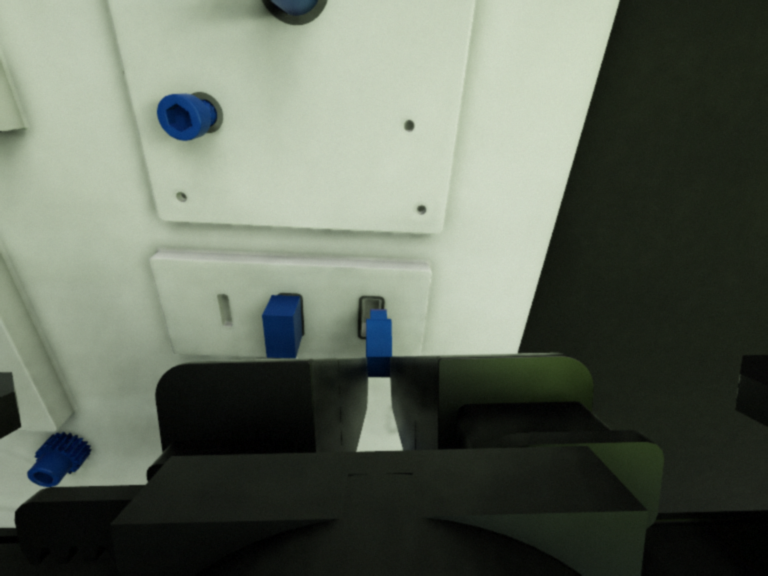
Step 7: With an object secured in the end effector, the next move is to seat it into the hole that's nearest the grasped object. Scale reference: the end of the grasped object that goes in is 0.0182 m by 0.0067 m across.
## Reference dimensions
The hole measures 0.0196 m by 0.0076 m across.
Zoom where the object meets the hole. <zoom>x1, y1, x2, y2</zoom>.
<zoom>330, 260, 460, 390</zoom>
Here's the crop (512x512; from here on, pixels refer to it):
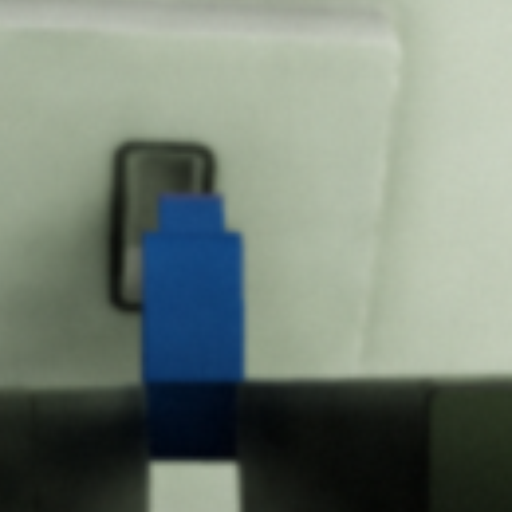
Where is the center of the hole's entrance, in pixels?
(160, 230)
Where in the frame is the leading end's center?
(188, 265)
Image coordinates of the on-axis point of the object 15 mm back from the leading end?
(191, 351)
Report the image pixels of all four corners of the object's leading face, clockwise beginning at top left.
(158, 193), (222, 193), (217, 335), (156, 334)
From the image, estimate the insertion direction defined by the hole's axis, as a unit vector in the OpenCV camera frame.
[-0.02, -0.48, 0.88]
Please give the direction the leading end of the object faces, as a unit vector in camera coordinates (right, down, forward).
[-0.03, -0.47, 0.88]
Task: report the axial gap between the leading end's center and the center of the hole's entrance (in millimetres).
10
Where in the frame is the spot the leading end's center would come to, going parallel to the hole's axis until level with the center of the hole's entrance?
(188, 217)
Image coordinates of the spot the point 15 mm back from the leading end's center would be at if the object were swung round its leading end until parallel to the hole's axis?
(190, 353)
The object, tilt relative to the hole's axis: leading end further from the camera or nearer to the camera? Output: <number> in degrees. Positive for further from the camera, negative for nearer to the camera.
1
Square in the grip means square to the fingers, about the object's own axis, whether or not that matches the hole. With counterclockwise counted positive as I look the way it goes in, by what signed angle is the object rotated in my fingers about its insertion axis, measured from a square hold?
-3°
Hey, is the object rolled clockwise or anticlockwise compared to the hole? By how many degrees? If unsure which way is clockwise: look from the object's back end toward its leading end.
2 degrees anticlockwise
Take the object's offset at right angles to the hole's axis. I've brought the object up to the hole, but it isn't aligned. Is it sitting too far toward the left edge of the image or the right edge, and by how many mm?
The right edge, 3 mm
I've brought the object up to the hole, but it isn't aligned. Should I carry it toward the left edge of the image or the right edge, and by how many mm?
The left edge, 3 mm
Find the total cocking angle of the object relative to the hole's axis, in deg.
1
